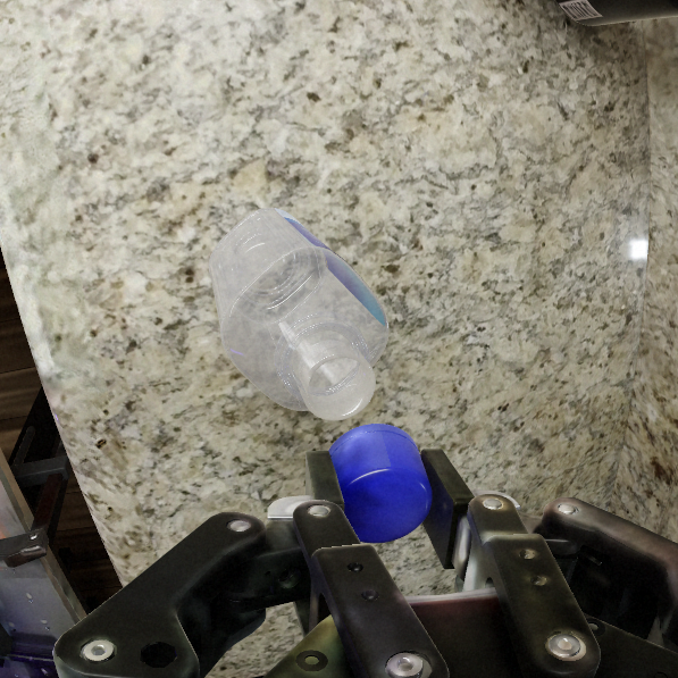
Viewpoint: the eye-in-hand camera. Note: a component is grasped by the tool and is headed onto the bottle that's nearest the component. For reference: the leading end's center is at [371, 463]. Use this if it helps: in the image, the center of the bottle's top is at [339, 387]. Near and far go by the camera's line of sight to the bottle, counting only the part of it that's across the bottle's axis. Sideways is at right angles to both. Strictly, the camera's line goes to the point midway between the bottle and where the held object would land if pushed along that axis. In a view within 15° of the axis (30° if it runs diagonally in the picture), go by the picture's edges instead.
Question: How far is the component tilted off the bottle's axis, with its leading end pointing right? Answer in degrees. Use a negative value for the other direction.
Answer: 8
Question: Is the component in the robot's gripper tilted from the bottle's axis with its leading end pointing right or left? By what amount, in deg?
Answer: Right, 8°
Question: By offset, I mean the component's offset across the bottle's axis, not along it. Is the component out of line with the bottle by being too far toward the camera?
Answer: No
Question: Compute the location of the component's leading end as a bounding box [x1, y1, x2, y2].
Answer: [323, 423, 418, 500]
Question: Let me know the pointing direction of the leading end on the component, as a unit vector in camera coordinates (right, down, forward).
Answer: [0.00, -0.41, 0.91]
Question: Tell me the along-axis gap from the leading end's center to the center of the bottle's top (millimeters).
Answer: 20 mm
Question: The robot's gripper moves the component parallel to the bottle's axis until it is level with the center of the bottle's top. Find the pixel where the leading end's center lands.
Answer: [354, 432]
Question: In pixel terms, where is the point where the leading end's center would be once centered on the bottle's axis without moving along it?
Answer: [356, 417]
